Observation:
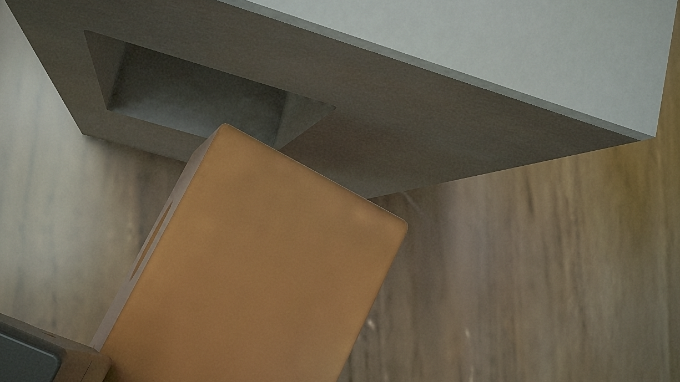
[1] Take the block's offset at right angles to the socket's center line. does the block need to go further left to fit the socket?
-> yes
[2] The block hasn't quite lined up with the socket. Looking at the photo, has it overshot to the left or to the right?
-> It has overshot to the right.
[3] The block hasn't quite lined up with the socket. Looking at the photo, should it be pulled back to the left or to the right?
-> It should be pulled back to the left.
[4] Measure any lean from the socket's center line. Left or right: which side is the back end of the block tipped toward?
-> Left
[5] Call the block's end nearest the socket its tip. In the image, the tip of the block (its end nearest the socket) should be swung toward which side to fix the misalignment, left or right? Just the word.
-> left
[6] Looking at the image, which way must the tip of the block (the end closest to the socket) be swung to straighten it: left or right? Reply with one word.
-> left
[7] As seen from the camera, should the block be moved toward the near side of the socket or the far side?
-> near
